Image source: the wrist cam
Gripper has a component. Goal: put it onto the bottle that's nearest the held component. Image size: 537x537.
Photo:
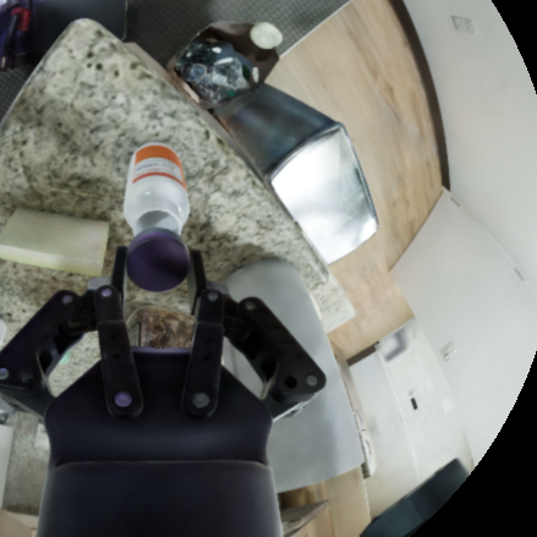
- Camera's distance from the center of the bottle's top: 19.4 cm
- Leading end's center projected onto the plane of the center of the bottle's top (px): x=156, y=233
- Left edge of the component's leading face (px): x=126, y=256
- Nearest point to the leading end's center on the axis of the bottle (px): x=157, y=250
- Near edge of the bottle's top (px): x=156, y=208
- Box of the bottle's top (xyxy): [132, 208, 181, 247]

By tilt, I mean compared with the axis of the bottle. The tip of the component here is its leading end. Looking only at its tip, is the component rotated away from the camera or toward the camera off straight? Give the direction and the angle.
Away from the camera, 16°

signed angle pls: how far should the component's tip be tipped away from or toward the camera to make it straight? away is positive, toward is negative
-16°
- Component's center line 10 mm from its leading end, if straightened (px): x=157, y=267

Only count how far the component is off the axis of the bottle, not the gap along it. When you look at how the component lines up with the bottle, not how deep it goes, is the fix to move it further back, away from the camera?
No

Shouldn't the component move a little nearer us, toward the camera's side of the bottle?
Yes
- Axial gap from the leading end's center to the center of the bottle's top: 22.0 mm
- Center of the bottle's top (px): x=157, y=228
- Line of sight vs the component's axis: 28°
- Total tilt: 16°
